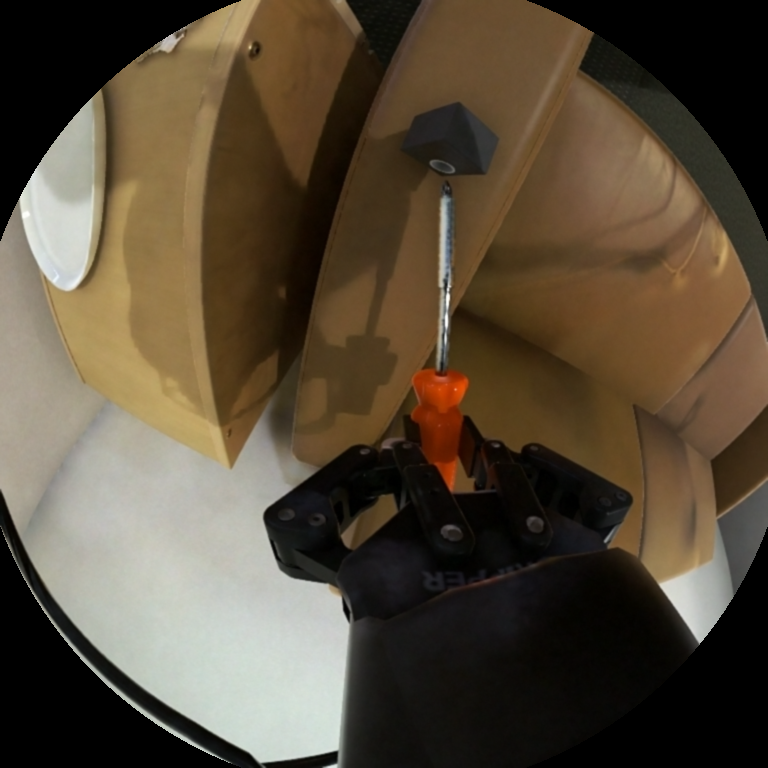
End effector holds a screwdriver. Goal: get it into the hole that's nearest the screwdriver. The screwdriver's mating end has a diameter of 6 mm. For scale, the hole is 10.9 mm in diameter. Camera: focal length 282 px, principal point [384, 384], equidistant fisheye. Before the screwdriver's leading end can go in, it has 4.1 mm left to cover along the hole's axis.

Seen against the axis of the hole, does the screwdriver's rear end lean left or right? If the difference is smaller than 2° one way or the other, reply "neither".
Right

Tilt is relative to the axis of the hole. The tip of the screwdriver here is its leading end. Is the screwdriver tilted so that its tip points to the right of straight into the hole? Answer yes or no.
no

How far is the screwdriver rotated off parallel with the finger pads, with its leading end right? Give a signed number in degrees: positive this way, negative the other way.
-1

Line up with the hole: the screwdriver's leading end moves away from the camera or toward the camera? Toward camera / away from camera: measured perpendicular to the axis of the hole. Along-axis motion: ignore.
Toward

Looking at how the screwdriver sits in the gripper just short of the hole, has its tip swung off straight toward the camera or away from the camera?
Its tip has swung 2° away from the camera.

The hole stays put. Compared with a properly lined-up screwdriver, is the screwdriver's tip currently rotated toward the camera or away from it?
The tip is rotated 2° away from the camera.

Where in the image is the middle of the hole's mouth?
[442, 166]

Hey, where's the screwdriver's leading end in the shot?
[446, 180]

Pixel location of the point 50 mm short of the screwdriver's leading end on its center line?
[446, 272]

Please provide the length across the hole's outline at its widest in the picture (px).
22 px

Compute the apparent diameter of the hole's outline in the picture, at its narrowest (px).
8 px

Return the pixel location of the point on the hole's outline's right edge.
[452, 170]

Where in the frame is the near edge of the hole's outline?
[443, 162]

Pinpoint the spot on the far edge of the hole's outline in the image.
[441, 170]

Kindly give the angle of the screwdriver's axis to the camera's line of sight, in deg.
68°

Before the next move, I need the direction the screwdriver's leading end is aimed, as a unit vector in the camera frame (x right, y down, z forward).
[0.01, -0.94, -0.33]

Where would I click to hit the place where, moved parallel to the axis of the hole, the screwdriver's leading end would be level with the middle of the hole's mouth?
[448, 174]
